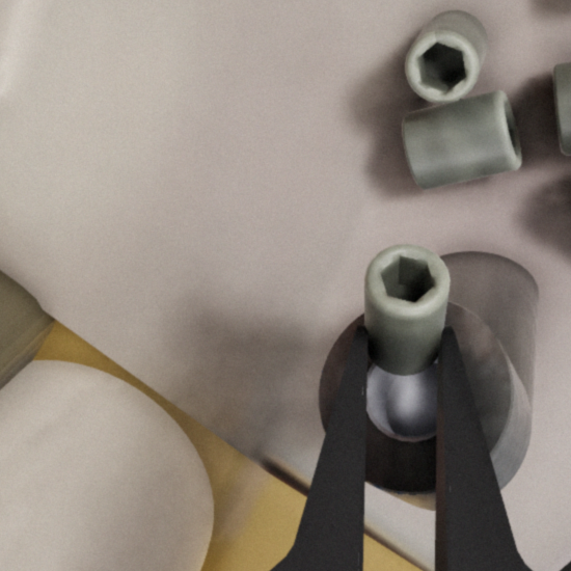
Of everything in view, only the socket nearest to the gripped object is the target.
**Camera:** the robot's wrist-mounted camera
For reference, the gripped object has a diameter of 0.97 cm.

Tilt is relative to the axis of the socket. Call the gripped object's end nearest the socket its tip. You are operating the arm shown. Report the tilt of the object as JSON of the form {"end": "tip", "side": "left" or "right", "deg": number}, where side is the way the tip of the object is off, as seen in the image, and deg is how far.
{"end": "tip", "side": "left", "deg": 15}
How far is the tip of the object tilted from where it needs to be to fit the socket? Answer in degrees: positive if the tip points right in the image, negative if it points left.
-15°
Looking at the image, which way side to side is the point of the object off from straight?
Left
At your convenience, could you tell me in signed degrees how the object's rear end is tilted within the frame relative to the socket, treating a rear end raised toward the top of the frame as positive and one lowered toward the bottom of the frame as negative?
+11°
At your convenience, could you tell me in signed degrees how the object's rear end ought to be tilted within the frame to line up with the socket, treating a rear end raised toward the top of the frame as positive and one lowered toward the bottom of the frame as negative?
-11°
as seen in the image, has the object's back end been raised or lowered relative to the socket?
it's been raised.
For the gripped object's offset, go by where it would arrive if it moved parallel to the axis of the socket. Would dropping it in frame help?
Yes
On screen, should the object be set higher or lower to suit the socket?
lower
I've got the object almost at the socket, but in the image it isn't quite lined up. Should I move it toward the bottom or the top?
bottom
